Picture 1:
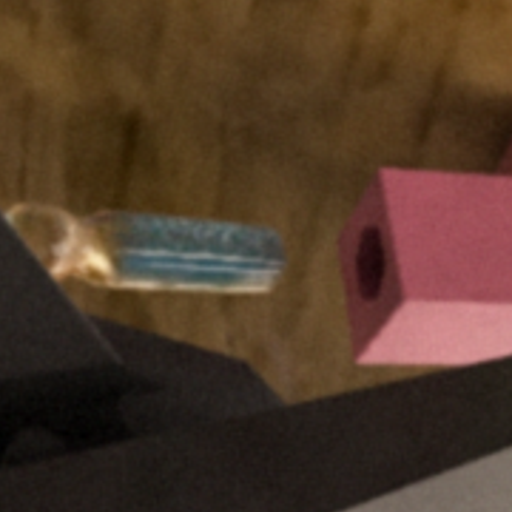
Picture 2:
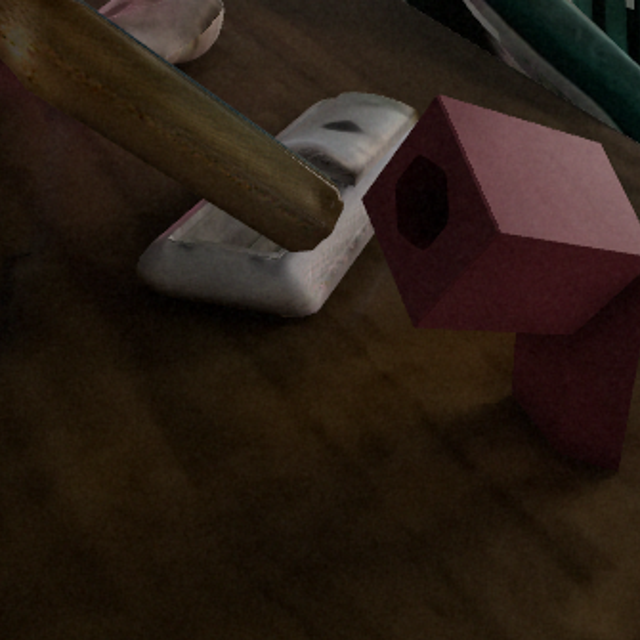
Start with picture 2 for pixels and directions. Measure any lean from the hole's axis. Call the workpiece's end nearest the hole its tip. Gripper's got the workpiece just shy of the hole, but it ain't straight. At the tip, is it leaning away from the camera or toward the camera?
Toward
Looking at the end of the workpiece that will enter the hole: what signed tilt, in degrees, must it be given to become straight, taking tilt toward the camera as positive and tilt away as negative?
-9°
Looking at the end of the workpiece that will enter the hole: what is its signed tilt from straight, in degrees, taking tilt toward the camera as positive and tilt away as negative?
9°
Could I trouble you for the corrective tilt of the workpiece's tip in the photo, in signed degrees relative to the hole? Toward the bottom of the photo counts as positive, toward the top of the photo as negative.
-26°
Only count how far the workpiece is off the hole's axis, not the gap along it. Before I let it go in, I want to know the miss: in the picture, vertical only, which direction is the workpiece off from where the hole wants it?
Down
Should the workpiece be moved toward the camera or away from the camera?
away from the camera
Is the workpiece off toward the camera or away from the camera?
toward the camera
